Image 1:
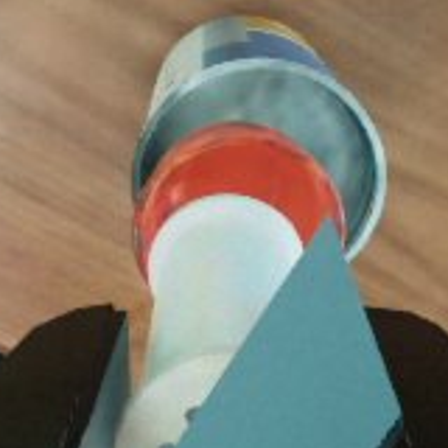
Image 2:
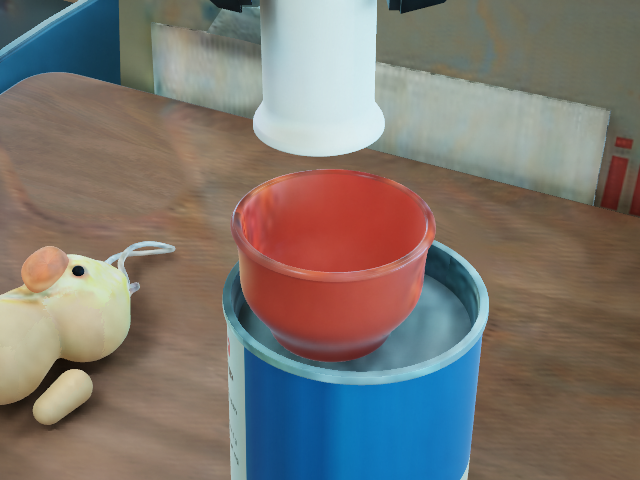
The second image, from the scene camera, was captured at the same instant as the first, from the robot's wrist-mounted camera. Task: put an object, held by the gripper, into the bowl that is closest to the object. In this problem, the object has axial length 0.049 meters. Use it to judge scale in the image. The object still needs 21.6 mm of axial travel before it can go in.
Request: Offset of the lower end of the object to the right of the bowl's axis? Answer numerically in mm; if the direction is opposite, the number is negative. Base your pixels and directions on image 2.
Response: -3.7
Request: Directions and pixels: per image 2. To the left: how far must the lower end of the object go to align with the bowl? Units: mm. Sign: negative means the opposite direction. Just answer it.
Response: -3.7
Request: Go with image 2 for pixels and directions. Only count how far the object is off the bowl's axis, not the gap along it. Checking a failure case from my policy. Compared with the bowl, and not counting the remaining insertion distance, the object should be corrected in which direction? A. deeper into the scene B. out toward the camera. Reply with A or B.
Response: B
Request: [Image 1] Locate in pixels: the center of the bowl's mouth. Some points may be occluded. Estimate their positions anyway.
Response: [239, 237]
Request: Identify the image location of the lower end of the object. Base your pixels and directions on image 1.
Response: [226, 267]
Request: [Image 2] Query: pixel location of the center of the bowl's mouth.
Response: [333, 218]
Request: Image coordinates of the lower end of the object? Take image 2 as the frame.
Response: [318, 125]
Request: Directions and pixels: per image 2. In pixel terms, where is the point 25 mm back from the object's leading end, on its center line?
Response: [318, 21]
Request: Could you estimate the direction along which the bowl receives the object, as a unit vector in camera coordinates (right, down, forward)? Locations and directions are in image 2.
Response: [-0.02, 0.84, 0.54]
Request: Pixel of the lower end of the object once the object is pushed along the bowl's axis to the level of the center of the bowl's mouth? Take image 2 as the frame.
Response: [317, 208]
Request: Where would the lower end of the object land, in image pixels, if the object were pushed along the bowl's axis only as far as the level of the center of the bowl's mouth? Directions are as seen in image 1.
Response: [223, 218]
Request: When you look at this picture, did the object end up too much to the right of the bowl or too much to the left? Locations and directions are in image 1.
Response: left
